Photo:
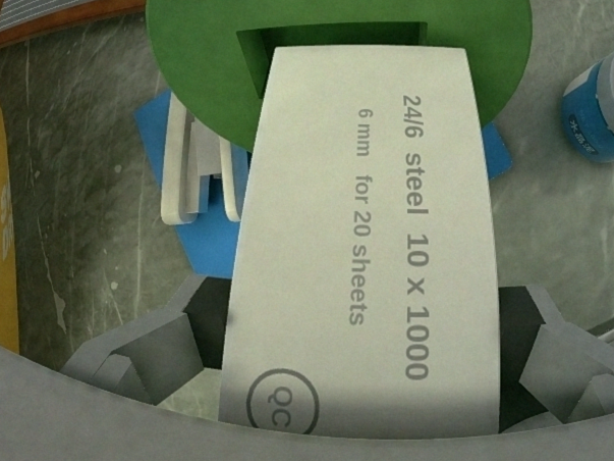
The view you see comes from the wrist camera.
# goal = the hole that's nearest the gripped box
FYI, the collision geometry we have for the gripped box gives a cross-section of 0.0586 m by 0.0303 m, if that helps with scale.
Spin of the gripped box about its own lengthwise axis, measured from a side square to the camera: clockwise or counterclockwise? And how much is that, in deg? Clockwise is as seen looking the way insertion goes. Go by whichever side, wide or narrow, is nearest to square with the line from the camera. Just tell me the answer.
1° counterclockwise
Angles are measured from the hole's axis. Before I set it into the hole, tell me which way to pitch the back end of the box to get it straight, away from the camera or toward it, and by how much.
Toward the camera by 6°
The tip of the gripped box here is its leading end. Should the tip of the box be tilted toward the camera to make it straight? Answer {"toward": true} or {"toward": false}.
{"toward": false}
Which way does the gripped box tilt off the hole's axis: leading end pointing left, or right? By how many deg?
1° left
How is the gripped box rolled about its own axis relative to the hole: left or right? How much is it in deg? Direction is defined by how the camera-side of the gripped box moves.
2° right
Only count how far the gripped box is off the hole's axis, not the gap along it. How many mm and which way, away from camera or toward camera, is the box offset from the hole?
3.3 mm away from the camera.
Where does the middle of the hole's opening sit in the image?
(333, 62)
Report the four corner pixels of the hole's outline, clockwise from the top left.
(235, 31), (427, 21), (421, 96), (259, 99)
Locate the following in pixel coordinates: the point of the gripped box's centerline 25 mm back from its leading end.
(369, 140)
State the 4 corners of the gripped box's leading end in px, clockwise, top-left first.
(275, 46), (465, 47), (449, 107), (291, 105)
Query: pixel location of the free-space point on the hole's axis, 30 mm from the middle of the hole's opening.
(325, 131)
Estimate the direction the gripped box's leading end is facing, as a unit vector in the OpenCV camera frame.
[0.06, -0.90, 0.44]
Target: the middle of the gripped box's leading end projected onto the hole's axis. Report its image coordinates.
(333, 67)
